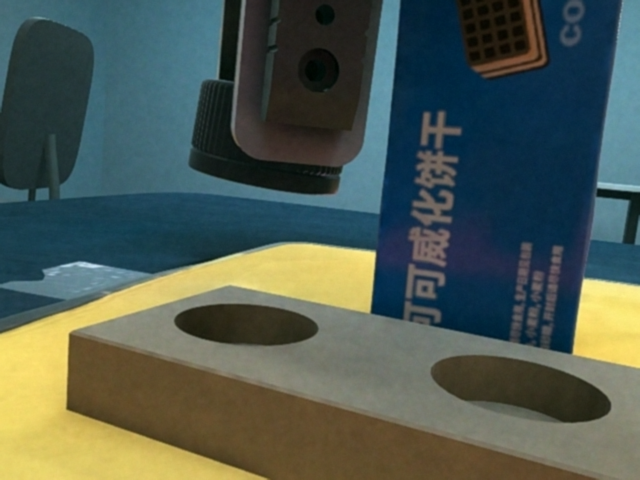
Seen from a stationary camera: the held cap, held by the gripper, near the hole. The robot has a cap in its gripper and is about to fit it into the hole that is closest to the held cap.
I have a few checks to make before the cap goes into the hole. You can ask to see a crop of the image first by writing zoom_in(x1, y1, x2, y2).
zoom_in(30, 70, 380, 420)
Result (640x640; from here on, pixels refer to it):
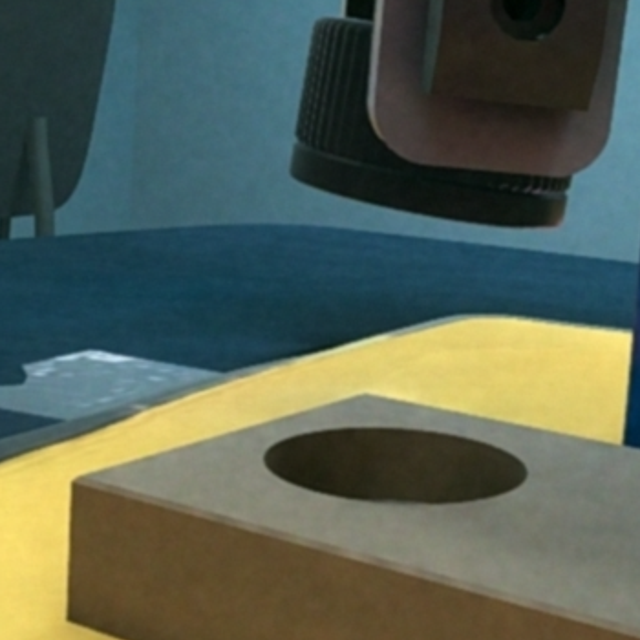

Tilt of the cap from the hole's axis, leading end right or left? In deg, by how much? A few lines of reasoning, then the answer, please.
Leading end at (427, 199)
10 mm back along its center line: (443, 108)
If it were straight, that would be at (434, 107)
The difference has a component of 9.3 px right
At about 9.28 px/mm, that's 9.3 / 9.28 = 1.0 mm
Its upper end leans asin(1.0 / 10) = 6° that way, so its leading end points left
=> 6 degrees left

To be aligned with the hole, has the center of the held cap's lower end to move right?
no

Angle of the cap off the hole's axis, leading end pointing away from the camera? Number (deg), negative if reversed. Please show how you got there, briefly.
If it were straight, the cap would be seen about 87° from end-on
It's seen about 84° from end-on
Its upper end leans 87 - 84 = 3° closer to the camera, so its leading end points farther from the camera
=> 3

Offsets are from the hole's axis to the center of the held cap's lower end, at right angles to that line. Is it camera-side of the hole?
Yes.

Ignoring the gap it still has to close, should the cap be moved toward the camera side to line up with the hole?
No
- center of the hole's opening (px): (397, 461)
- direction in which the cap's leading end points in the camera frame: [-0.20, 0.96, 0.19]
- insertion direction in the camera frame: [-0.09, 0.99, 0.14]
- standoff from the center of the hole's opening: 33.1 mm
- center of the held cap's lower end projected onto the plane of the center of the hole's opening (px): (404, 490)
